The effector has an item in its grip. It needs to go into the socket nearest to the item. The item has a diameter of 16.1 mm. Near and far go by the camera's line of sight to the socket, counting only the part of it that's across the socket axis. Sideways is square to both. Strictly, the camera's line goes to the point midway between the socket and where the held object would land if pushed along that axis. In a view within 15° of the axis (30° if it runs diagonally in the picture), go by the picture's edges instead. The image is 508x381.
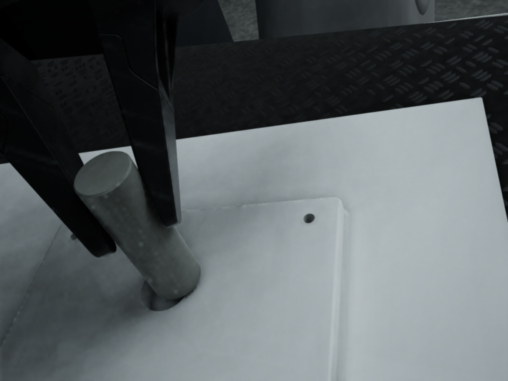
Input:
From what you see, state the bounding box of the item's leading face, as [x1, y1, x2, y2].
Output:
[154, 256, 201, 300]
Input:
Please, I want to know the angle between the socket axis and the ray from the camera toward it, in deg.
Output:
43°
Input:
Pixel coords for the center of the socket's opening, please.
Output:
(165,286)
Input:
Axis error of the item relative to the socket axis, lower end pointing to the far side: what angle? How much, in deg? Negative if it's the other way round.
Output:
1
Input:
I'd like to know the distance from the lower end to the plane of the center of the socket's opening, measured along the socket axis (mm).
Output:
0.8 mm
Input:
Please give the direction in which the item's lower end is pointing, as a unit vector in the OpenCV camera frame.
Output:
[0.28, 0.65, 0.70]
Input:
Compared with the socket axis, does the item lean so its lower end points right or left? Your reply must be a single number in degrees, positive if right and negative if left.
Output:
-1
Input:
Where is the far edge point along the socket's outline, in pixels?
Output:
(153,270)
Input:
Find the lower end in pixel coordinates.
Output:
(177,277)
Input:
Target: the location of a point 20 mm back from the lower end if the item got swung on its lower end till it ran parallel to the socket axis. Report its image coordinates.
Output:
(149,240)
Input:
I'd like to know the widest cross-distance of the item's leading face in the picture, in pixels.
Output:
52 px
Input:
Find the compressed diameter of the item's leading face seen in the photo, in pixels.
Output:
38 px
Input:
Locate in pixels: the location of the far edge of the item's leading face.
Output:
(166,263)
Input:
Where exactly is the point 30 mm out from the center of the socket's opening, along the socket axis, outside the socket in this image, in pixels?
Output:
(119,229)
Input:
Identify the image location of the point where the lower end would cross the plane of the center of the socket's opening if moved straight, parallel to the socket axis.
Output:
(178,279)
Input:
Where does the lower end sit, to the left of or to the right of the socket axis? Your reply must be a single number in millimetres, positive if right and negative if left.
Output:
4.7
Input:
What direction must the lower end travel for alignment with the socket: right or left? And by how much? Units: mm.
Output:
left, 4.7 mm
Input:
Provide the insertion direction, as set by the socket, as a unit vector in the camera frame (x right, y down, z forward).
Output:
[0.30, 0.66, 0.69]
